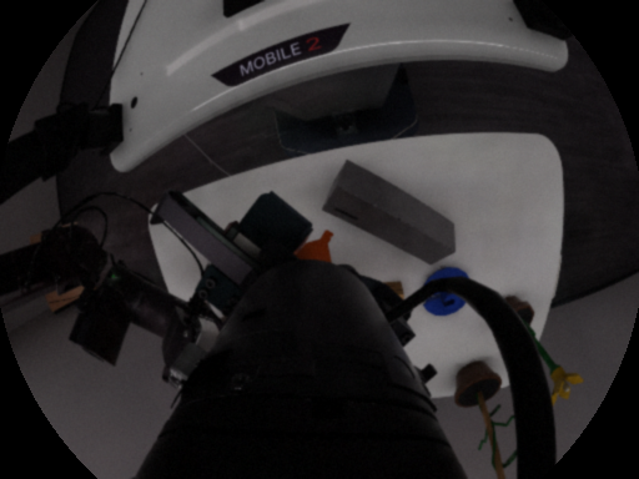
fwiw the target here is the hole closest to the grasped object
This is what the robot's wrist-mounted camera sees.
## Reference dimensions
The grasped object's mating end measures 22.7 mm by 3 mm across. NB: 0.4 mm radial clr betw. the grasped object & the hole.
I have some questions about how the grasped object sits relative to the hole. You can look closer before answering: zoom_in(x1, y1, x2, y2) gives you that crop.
zoom_in(270, 180, 400, 310)
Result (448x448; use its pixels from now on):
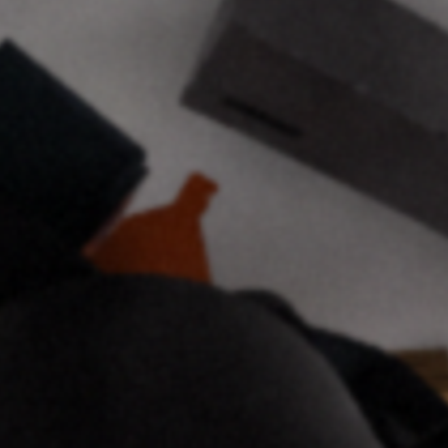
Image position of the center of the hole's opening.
(262, 117)
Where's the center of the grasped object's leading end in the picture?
(205, 180)
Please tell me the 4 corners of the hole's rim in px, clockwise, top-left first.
(226, 94), (303, 132), (297, 139), (221, 102)
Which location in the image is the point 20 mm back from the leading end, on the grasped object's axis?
(170, 237)
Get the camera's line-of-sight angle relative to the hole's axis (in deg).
50.9
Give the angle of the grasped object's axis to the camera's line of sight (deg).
54.6
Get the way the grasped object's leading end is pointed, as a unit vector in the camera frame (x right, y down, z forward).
[0.45, -0.71, 0.54]
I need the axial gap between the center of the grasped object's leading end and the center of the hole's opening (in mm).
22.9
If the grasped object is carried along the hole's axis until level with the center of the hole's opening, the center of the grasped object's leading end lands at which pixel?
(228, 113)
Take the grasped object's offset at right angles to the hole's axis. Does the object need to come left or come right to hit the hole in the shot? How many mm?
Right, 9.0 mm
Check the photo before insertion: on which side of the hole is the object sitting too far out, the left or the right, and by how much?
The left, 9.0 mm
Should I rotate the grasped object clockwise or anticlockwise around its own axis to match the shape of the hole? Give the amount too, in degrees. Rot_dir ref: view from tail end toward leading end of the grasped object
4.5 deg clockwise
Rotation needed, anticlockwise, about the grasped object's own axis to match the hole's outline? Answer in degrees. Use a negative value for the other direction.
-4.5
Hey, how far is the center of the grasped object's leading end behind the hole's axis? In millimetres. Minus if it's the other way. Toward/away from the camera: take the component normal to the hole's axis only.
3.2
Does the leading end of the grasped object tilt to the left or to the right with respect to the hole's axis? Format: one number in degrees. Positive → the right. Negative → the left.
9.9
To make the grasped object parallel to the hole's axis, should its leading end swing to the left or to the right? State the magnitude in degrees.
9.9 deg left
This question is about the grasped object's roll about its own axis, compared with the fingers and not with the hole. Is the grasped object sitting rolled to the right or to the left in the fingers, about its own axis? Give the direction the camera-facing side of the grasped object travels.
left
